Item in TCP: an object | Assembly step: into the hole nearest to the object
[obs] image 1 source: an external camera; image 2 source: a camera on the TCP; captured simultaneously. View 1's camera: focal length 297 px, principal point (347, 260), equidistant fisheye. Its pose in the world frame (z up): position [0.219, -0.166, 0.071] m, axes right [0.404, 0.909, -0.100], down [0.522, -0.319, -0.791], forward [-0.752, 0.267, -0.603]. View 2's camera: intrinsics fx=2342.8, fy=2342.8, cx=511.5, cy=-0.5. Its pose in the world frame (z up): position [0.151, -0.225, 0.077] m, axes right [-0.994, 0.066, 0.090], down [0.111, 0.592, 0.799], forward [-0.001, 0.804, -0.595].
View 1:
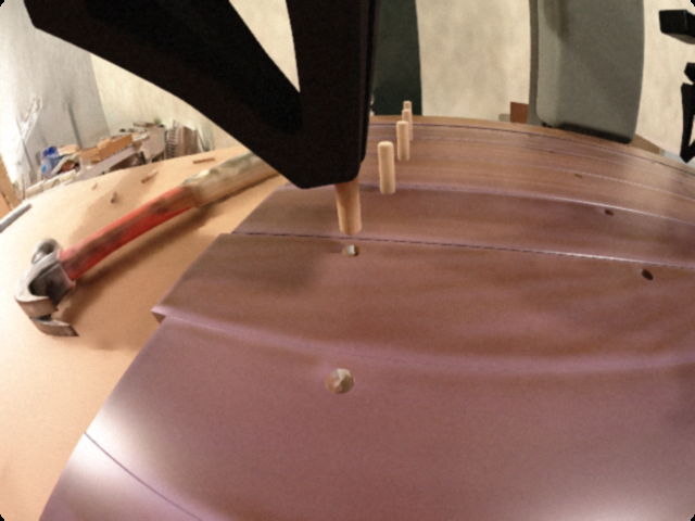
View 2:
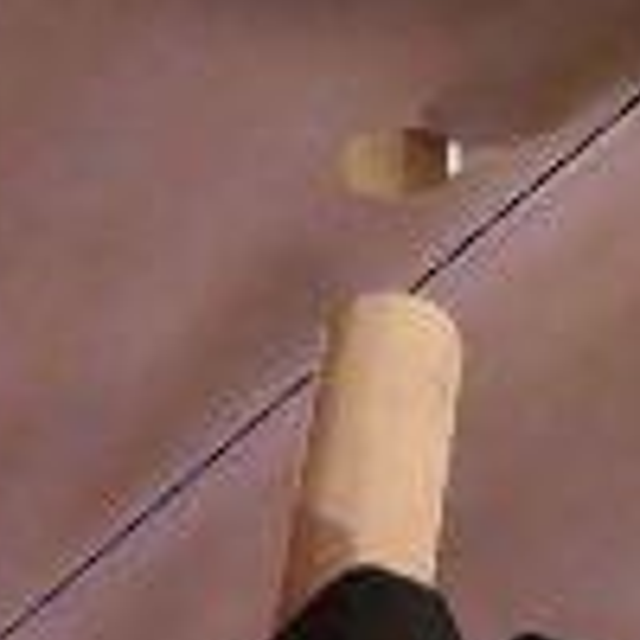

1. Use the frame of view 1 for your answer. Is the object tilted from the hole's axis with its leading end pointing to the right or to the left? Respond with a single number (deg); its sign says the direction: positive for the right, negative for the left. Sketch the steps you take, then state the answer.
Leading end at (350, 229)
10 mm back along its center line: (348, 198)
If it were straight, that would be at (347, 194)
The difference has a component of 0.5 px to the right
At about 4.11 px/mm, that's 0.5 / 4.11 = 0.1 mm
Its tail end leans asin(0.1 / 10) = 1° that way, so its leading end points to the left
=> -1
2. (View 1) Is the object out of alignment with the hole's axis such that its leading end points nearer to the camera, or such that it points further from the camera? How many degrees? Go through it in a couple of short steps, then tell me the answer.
Leading end at (350, 229)
10 mm back along its center line: (348, 198)
If it were straight, that would be at (347, 194)
The difference has a component of 3.4 px nearer to the camera
At about 1.71 px/mm, that's 3.4 / 1.71 = 2.0 mm
Its tail end leans asin(2.0 / 10) = 12° that way, so its leading end points further from the camera
=> Further, 12°
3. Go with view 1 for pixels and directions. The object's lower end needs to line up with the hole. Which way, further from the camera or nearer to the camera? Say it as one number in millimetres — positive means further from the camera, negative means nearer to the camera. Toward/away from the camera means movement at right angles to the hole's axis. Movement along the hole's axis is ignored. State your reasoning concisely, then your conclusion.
View 1: leading end at (350, 229), hole at (351, 251)
View 2: leading end at (395, 322), hole at (398, 162)
Let g be the gap along the axis, d the offset away from view 1's camera, and s the offset to the right in view 1
s ≈ 0.5 mm
In view 1 it looks 5.8 mm out along the axis: 0.82 g + 0.58 d = 5.8
In view 2 it looks -0.6 mm across the axis (right is positive): 0.96 d - 0.3 s = -0.6
Solving: g = 7.4 mm, d = -0.5 mm
=> 0.5
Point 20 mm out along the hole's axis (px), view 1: (343, 184)
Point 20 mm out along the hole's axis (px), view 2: (430, 614)
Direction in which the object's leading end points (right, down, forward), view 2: [0.10, -0.77, 0.63]
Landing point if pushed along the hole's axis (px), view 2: (384, 168)
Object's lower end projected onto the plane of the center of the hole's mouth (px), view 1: (353, 251)
